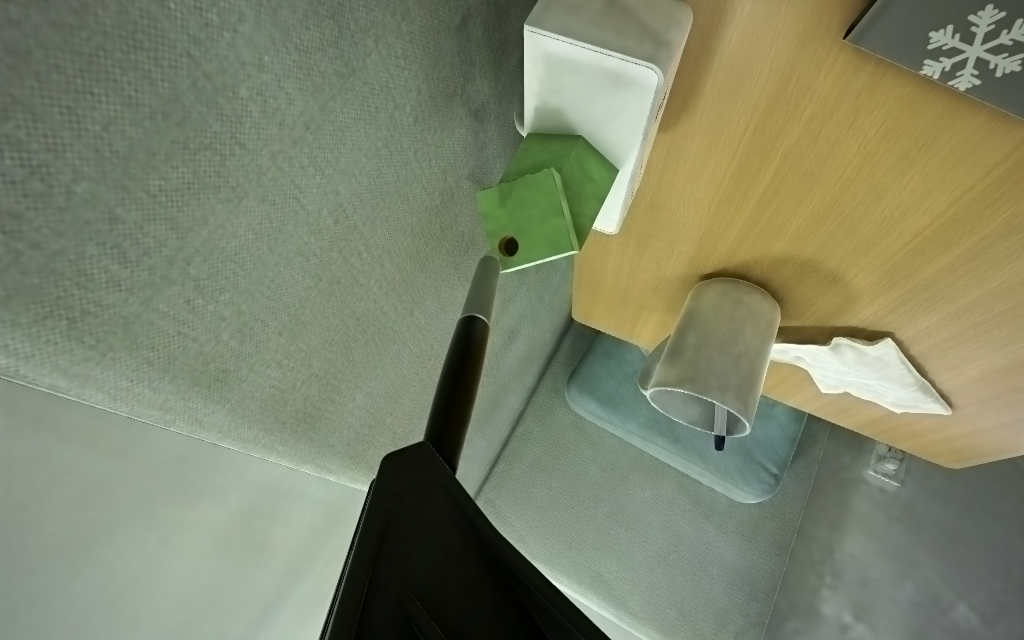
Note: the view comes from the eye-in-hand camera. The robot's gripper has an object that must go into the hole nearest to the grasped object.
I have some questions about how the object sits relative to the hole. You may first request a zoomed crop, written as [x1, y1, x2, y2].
[450, 200, 550, 300]
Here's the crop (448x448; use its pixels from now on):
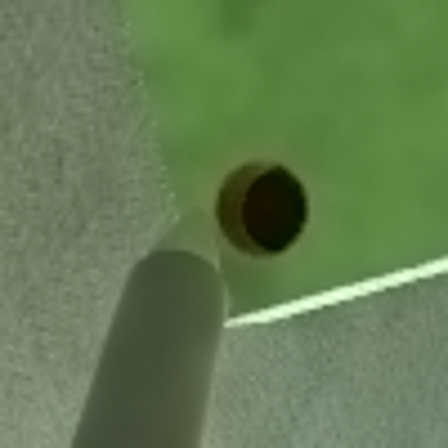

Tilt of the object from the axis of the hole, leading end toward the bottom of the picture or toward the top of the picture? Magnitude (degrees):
up, 26 degrees

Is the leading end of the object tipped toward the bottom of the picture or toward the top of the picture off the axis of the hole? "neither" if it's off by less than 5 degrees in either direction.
up

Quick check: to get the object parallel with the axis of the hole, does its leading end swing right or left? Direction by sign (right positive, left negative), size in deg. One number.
8

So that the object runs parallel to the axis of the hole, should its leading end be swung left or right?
right
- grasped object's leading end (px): (197, 215)
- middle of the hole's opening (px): (260, 208)
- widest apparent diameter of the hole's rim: 92 px
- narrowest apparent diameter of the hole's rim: 88 px
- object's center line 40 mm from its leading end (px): (148, 403)
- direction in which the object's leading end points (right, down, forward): [0.08, -0.53, 0.84]
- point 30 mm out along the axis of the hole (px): (186, 201)

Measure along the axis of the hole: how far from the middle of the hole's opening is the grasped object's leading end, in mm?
Unclear when looking along the axis: about 3 to 31 mm. A look from the side would settle it.
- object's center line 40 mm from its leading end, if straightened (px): (74, 206)
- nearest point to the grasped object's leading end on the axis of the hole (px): (221, 205)
